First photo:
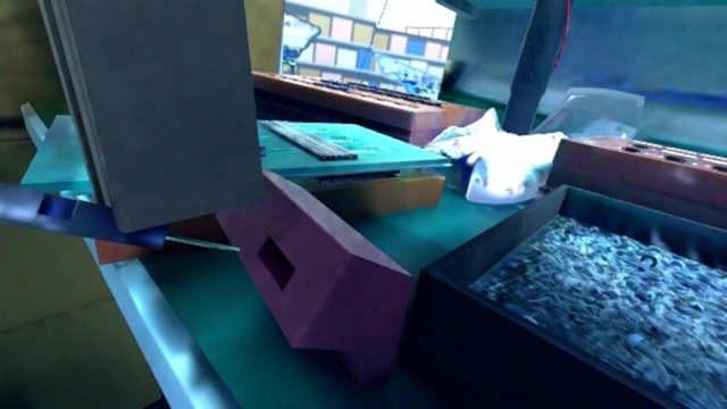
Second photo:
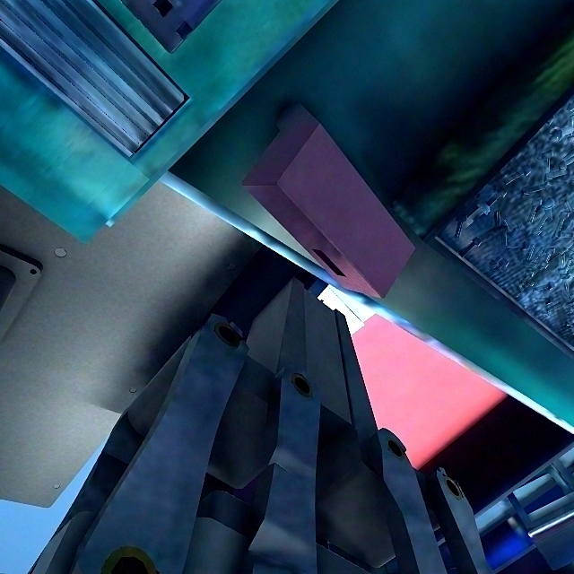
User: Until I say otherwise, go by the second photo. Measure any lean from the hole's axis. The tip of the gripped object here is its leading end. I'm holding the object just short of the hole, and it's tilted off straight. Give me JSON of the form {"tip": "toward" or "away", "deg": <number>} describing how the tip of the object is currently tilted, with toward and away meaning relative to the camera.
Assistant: {"tip": "toward", "deg": 4}
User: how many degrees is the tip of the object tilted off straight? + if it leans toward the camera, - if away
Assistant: +4°
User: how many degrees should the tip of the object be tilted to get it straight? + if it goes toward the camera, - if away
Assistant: -4°
